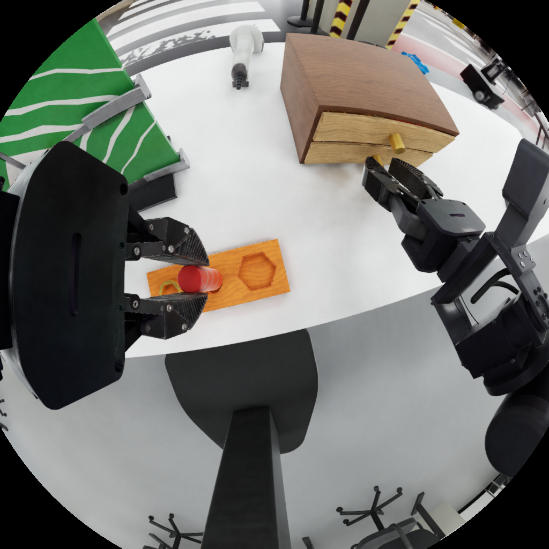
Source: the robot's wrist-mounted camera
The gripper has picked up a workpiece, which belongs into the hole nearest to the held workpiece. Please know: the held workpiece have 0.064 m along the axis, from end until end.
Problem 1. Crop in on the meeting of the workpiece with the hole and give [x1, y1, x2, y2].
[170, 240, 270, 340]
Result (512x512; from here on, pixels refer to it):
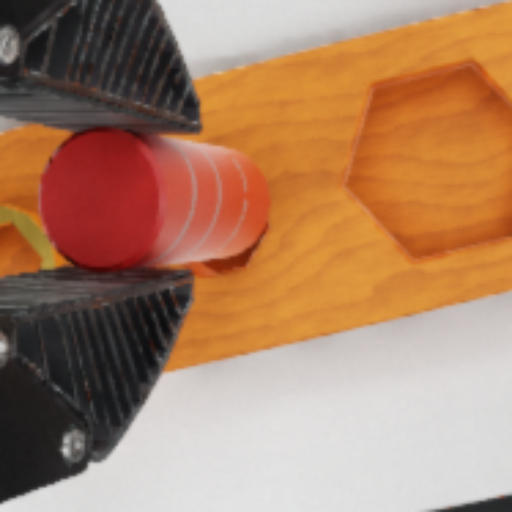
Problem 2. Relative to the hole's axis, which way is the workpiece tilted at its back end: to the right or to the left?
left
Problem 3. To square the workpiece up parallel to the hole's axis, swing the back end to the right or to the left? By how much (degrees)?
right, 5.5 degrees
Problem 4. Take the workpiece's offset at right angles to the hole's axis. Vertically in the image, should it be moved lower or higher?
Lower
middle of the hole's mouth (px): (211, 218)
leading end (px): (219, 202)
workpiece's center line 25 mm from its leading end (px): (179, 201)
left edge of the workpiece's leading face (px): (168, 202)
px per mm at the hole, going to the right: 4.1
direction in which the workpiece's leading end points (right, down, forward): [0.04, 0.03, 1.00]
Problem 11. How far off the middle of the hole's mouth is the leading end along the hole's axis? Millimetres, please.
Unclear when looking along the axis: roughly 6 to 33 mm. A side view would settle it.
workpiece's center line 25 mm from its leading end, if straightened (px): (191, 201)
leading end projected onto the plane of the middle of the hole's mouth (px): (234, 203)
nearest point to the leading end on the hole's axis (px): (194, 218)
